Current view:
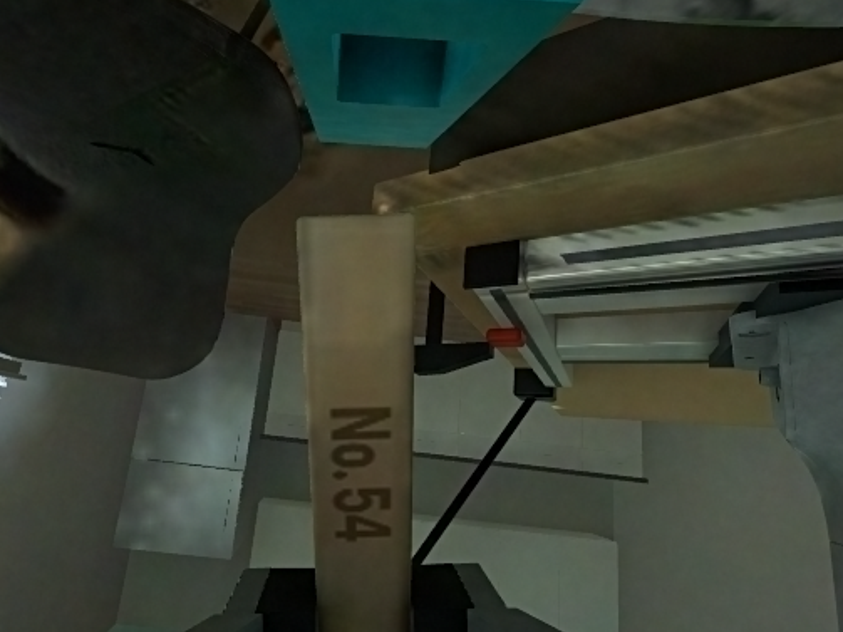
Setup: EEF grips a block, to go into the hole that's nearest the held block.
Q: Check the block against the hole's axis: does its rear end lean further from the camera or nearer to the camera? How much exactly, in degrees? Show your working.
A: If it were straight, the block would be seen about 90° from end-on
It's seen about 87° from end-on
Its rear end leans 90 - 87 = 3° nearer to the camera, so its leading end points further from the camera
Final answer: 3 degrees nearer

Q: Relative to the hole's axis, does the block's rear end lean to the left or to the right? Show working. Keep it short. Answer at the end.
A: Leading end at [353, 220]
50 mm back along its center line: [359, 505]
If it were straight, that would be at [336, 496]
The difference has a component of 24.2 px to the right
At about 5.35 px/mm, that's 24.2 / 5.35 = 4.5 mm
Its rear end leans asin(4.5 / 50) = 5° that way, so its leading end points to the left
Final answer: right

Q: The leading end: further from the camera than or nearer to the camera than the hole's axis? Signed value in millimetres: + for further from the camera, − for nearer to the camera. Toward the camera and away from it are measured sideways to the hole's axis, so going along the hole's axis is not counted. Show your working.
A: Leading end at [353, 220], hole at [397, 78]
Gap along the axis ≈ 18.0 mm
Pushed straight in, it lands at [361, 86]
Its miss has a component of 9.0 px further from the camera
Scale that way ≈ 2.31 px/mm
Offset = 9.0 / 2.31 = 3.9 mm
Final answer: 3.9

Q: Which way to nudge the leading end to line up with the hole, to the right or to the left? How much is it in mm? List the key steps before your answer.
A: Leading end at [353, 220], hole at [397, 78]
Gap along the axis ≈ 18.0 mm
Pushed straight in, it lands at [361, 86]
Its miss has a component of 34.7 px to the left
Scale that way ≈ 7.33 px/mm
Offset = 34.7 / 7.33 = 4.7 mm
Final answer: 4.7 mm right
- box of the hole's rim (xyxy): [331, 32, 490, 108]
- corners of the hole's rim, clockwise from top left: [331, 32], [490, 43], [439, 108], [337, 101]
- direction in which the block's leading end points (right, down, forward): [-0.03, -0.97, -0.25]
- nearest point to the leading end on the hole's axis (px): [385, 222]
